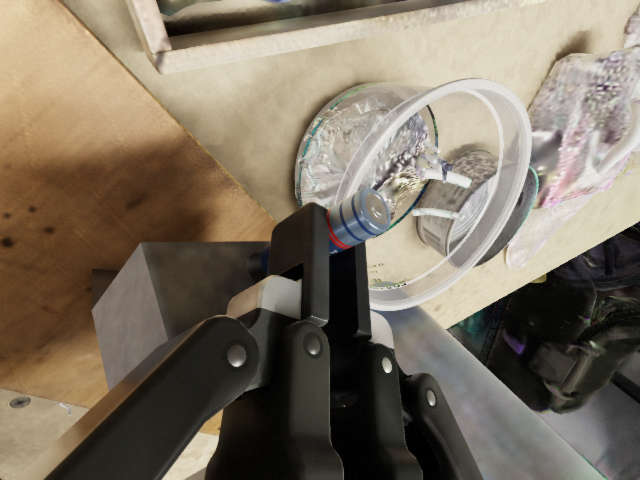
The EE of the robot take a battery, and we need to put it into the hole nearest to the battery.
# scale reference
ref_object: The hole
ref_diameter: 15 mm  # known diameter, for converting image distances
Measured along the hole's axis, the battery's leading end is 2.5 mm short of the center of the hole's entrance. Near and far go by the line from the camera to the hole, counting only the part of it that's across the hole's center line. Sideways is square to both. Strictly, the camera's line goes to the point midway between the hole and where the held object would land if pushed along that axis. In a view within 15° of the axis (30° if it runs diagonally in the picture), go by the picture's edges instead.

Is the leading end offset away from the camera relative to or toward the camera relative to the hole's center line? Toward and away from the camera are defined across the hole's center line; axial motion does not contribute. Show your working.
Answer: Leading end at (274, 262), hole at (264, 269)
Gap along the axis ≈ 2.5 mm
Pushed straight in, it lands at (270, 265)
Its miss has a component of 7.6 px away from the camera
Scale that way ≈ 1.81 px/mm
Offset = 7.6 / 1.81 = 4.2 mm
Answer: Away

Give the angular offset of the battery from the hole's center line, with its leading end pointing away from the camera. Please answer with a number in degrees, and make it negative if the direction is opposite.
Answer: 9
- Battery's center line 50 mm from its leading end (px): (378, 207)
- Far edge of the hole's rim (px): (274, 261)
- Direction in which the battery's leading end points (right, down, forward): [-0.67, 0.35, 0.65]
